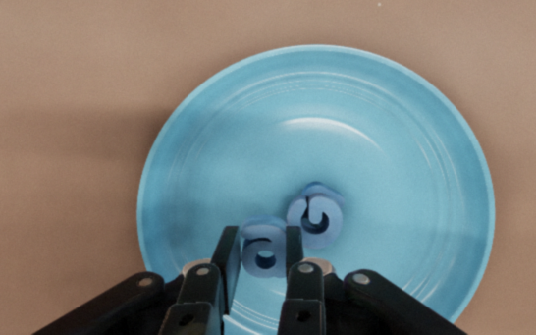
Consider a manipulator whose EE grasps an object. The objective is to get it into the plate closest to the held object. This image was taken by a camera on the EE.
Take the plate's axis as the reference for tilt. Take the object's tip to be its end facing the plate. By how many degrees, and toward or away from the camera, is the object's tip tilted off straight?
15 degrees, toward the camera.
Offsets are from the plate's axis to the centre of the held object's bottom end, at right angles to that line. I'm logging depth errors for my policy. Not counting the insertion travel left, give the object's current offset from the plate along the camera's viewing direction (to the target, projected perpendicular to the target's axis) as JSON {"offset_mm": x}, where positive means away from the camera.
{"offset_mm": -1.2}
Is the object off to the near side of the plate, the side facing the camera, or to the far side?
near
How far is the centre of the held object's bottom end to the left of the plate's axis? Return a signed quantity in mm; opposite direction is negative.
+24.6
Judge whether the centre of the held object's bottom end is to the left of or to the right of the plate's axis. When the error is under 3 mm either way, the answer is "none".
left
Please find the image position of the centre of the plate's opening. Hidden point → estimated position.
(311, 227)
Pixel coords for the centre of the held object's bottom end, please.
(265, 241)
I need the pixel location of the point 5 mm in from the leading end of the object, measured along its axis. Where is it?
(265, 248)
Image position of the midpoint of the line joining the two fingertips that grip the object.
(265, 247)
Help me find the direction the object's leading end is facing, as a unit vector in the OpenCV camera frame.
[0.02, -0.40, 0.92]
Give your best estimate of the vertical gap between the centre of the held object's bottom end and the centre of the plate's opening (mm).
18.7 mm
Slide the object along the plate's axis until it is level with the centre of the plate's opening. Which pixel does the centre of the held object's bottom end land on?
(268, 226)
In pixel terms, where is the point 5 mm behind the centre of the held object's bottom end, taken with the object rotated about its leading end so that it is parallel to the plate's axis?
(265, 246)
